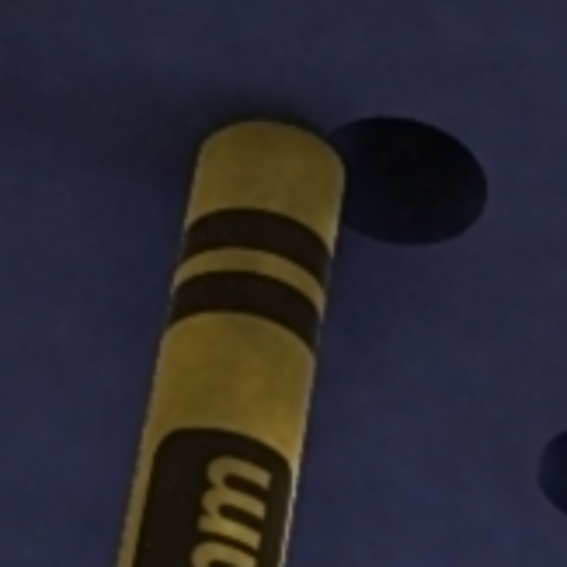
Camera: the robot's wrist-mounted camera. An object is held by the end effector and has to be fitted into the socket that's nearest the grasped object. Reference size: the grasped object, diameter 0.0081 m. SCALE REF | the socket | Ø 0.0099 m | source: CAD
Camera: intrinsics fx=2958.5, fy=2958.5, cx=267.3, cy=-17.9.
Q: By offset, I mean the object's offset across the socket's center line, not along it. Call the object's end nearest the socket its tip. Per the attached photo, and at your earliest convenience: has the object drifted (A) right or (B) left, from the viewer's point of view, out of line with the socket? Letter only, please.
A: B

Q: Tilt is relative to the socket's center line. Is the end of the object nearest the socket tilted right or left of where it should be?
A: left

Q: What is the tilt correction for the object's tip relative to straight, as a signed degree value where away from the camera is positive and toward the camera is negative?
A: +7°

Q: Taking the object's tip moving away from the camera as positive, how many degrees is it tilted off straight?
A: -7°
